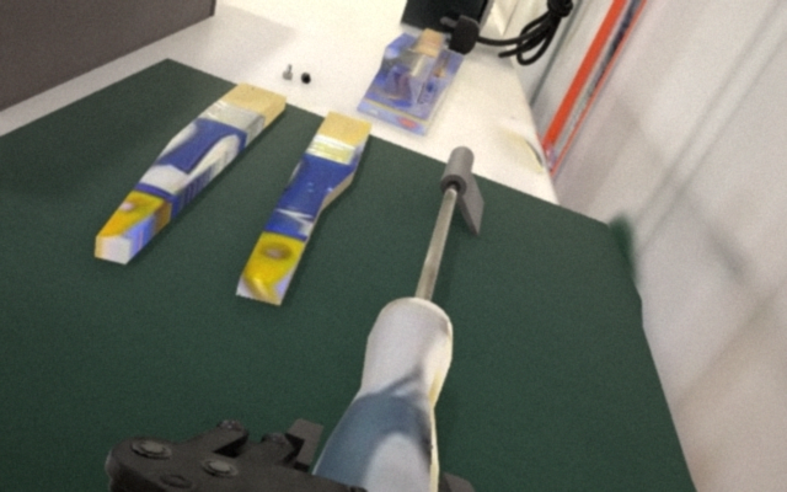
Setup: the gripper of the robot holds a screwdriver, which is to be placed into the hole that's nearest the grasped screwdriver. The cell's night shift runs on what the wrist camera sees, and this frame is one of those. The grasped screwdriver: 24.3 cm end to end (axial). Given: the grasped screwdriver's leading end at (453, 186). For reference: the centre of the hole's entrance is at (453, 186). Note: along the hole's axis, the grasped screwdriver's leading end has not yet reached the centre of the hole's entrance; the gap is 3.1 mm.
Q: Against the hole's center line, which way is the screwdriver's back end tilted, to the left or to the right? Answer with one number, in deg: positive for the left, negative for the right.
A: -1

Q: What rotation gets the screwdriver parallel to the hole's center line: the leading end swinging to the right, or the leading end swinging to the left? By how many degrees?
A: Right, 1°

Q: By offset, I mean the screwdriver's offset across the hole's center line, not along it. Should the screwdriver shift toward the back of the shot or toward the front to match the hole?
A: Toward the back

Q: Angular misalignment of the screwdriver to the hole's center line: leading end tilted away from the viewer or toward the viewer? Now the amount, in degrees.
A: Toward, 1°
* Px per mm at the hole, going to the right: 1.9
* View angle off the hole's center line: 24°
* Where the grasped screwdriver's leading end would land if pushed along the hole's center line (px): (453, 184)
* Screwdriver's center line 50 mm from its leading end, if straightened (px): (440, 230)
